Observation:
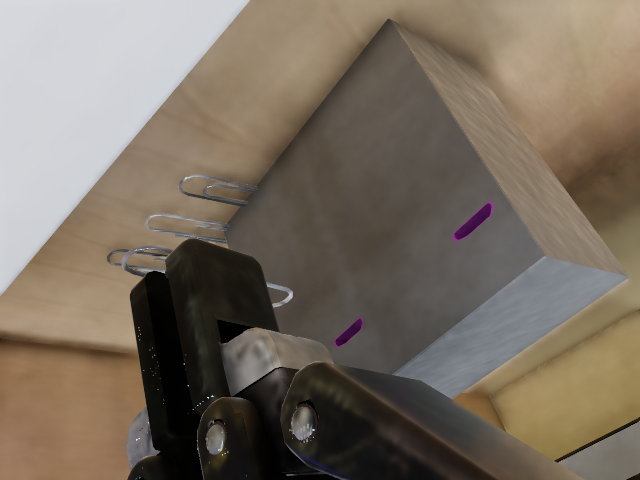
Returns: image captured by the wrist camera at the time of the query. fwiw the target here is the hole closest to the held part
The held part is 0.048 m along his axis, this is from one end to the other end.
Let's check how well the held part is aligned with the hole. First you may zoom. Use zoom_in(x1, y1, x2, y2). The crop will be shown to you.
zoom_in(220, 230, 380, 390)
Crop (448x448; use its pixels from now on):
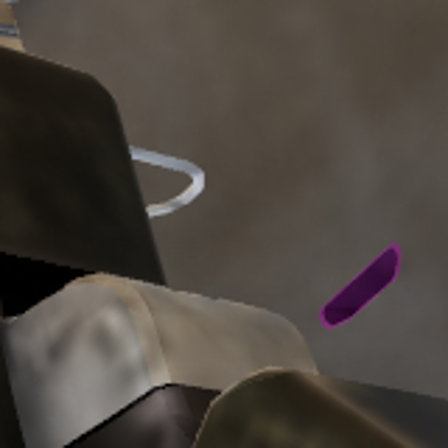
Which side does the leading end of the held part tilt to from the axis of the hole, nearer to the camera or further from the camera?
further
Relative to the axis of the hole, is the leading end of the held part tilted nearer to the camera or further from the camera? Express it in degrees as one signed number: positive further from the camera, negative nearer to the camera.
7
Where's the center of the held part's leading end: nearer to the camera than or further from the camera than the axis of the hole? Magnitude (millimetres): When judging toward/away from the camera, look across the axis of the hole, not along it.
3.8 mm further
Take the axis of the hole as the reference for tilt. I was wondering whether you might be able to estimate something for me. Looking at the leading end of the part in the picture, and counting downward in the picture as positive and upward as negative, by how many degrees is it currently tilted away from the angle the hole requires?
+7°
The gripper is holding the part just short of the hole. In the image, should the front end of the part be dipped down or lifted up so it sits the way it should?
up
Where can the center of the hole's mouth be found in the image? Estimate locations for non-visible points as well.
x=361, y=290
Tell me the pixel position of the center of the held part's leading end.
x=189, y=199
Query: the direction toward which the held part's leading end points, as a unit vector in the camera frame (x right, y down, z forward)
[0.66, 0.26, 0.71]
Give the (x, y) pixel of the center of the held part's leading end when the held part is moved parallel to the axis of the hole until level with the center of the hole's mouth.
x=340, y=214
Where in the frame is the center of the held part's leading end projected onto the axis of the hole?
x=208, y=281
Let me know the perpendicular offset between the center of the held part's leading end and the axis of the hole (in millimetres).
8.2
